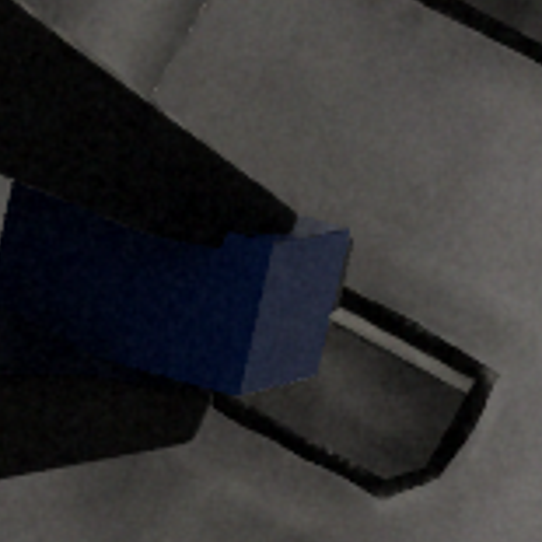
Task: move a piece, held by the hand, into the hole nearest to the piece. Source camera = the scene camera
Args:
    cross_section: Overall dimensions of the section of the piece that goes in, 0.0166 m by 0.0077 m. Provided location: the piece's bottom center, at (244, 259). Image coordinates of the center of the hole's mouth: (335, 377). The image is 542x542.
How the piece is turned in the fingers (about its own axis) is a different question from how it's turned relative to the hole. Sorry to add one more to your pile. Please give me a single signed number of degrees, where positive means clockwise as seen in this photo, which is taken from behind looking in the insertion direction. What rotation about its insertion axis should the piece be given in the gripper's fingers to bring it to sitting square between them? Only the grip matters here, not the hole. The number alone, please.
13

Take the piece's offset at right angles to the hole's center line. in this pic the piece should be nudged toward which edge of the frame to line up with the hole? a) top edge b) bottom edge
b

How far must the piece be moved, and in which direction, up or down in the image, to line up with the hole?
3.9 mm down

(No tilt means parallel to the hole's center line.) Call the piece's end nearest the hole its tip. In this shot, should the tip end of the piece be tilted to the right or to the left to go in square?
It should be tilted to the left.

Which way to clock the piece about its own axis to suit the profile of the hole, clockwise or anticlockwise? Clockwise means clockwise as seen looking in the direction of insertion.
Clockwise

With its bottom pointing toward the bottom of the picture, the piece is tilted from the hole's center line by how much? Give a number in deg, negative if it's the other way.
-16

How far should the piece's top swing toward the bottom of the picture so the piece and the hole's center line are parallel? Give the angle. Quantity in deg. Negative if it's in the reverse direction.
-16

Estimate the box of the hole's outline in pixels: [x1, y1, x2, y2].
[215, 267, 471, 477]

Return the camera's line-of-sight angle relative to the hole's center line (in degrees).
13

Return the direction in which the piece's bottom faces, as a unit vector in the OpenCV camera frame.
[0.32, -0.10, 0.94]

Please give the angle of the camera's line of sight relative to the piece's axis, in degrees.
20

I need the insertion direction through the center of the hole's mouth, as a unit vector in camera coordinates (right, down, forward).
[0.07, 0.19, 0.98]

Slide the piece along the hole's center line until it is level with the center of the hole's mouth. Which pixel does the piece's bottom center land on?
(272, 331)
